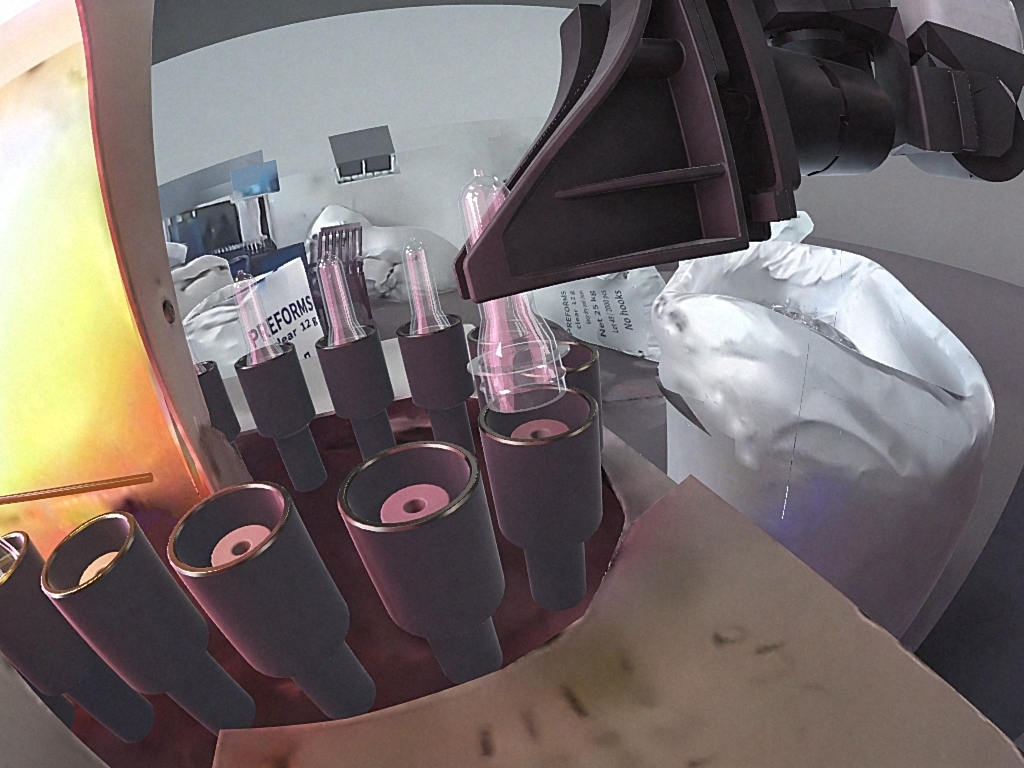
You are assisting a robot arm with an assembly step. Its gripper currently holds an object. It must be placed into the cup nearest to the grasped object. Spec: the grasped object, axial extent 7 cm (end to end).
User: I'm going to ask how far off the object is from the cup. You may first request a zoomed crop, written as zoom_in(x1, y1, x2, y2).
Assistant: zoom_in(370, 40, 760, 430)
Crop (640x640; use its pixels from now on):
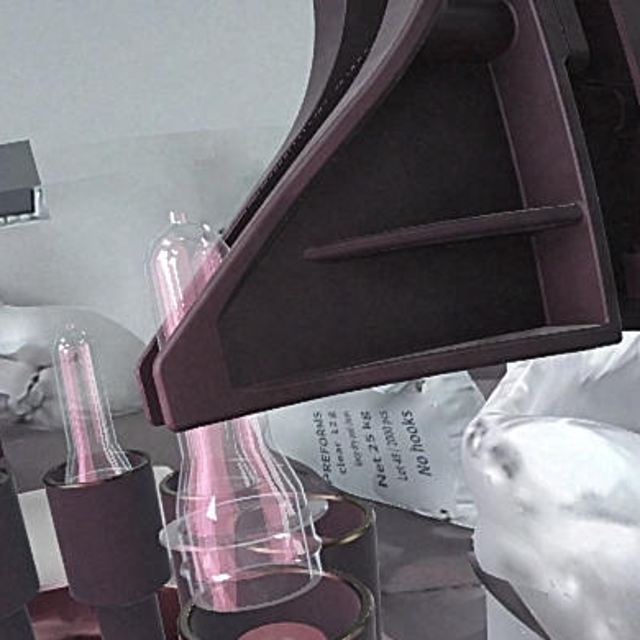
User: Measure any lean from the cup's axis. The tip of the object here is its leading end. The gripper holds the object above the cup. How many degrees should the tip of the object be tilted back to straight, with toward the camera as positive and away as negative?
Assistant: -7°
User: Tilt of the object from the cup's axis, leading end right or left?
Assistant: Right
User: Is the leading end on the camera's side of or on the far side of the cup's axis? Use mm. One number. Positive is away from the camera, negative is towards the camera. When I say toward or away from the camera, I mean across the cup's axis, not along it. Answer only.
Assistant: -2.2
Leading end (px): [256, 584]
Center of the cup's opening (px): [274, 607]
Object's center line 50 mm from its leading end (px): [200, 320]
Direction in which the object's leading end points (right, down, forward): [0.20, 0.93, 0.30]
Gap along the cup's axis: 6.4 mm
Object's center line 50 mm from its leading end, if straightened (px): [219, 318]
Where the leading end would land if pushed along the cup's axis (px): [260, 614]
